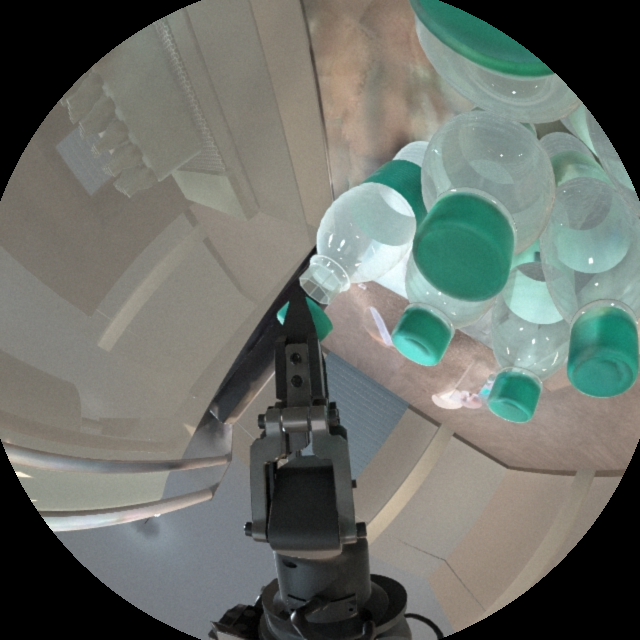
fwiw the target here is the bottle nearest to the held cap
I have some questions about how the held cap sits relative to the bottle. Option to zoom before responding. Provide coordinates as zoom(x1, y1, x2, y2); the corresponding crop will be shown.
zoom(280, 250, 390, 360)
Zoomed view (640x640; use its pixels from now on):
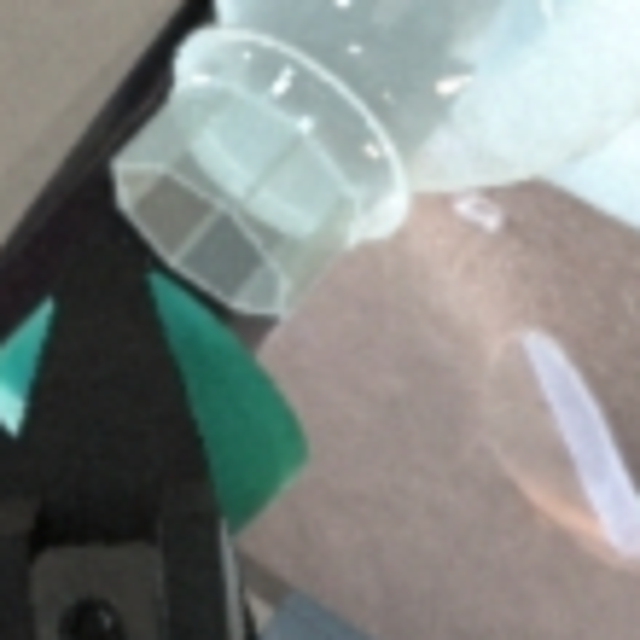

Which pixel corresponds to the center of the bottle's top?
[200, 240]

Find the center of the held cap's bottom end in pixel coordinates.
[199, 362]

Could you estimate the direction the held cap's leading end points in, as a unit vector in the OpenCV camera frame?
[0.67, -0.69, 0.27]

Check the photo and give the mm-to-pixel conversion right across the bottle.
9.2

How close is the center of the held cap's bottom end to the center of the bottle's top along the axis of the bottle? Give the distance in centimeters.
1.17 cm

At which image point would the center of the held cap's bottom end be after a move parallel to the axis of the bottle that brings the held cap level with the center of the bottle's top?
[266, 281]

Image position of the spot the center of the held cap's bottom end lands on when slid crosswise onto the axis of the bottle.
[132, 318]

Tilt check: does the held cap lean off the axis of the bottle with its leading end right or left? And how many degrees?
4.9° right

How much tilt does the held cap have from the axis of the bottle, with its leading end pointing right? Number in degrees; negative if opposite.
4.9

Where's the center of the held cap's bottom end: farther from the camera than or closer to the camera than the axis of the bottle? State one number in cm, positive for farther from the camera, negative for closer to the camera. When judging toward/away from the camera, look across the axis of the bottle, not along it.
-0.37

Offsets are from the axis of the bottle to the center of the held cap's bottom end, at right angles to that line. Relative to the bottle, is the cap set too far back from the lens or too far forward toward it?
Too far forward toward the lens, 3.7 mm.

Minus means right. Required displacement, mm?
8.3 mm

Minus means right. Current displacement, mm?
-8.3 mm
